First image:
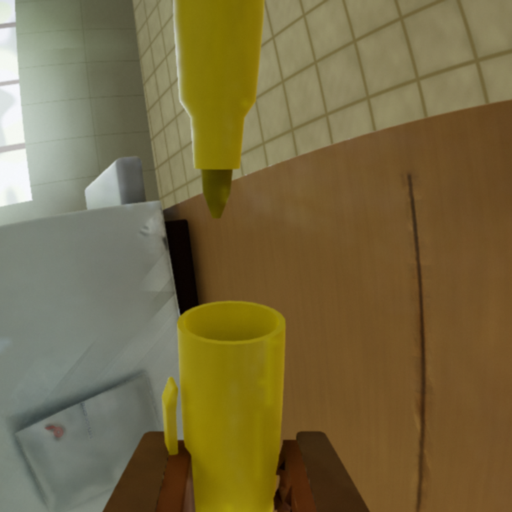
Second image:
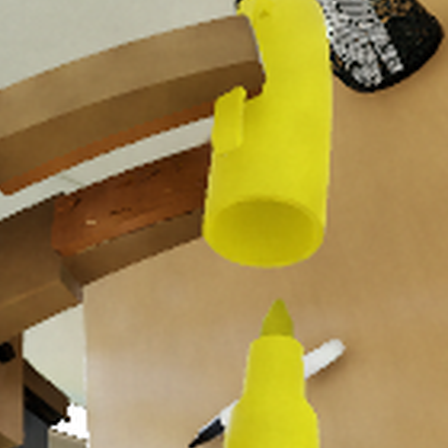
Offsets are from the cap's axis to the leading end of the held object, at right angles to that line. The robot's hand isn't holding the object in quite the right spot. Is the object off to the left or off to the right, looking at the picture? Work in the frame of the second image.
It's off to the right.

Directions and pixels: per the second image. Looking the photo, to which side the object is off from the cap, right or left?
Right

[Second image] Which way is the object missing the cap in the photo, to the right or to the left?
It's missing it to the right.

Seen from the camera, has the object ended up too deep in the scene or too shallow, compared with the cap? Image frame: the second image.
Too shallow
